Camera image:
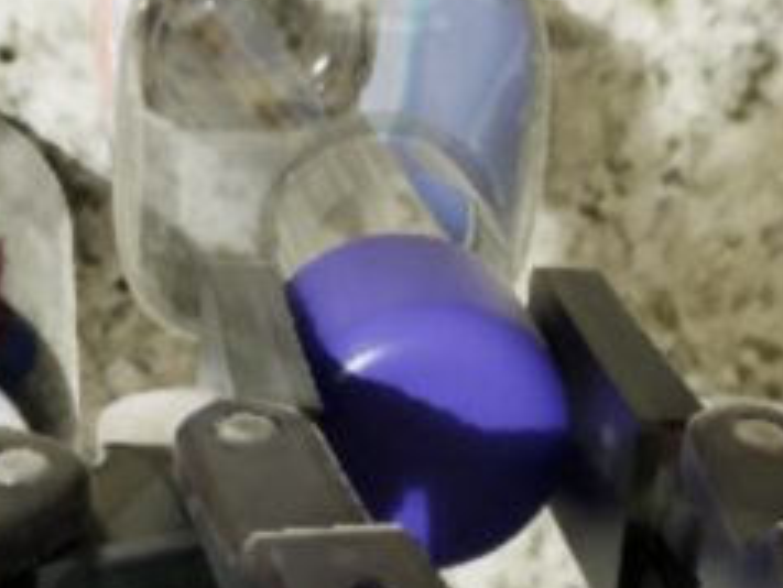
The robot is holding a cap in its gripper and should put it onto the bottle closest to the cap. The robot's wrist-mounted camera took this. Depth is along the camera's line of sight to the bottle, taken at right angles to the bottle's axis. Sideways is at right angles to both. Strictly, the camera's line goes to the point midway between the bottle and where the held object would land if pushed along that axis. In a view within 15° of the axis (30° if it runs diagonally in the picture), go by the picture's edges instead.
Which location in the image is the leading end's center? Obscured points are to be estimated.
(389, 361)
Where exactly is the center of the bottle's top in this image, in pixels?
(403, 277)
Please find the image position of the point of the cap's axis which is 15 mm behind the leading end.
(419, 433)
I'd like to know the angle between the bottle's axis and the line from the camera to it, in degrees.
25.4
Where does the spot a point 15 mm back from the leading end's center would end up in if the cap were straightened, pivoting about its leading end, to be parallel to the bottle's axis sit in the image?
(420, 425)
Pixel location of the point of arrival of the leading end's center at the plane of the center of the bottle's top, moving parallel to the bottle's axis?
(369, 319)
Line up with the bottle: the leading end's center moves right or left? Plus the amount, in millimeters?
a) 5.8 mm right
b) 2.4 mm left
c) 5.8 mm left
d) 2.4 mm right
a
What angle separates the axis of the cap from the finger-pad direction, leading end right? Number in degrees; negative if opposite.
-1.4
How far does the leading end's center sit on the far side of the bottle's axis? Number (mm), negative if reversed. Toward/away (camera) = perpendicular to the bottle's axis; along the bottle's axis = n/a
2.7
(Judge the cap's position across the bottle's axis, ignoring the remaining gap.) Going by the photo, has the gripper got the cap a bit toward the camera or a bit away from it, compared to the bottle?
A bit away from the camera, 2.7 mm.
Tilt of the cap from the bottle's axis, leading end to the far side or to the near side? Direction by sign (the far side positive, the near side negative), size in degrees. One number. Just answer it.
-2.9
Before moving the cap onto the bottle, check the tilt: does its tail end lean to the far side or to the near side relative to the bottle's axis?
far side
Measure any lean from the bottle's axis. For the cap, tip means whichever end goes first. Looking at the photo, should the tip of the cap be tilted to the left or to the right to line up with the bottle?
To the left.
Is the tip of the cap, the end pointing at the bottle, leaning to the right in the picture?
Yes
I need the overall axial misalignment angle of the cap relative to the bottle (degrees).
3.5
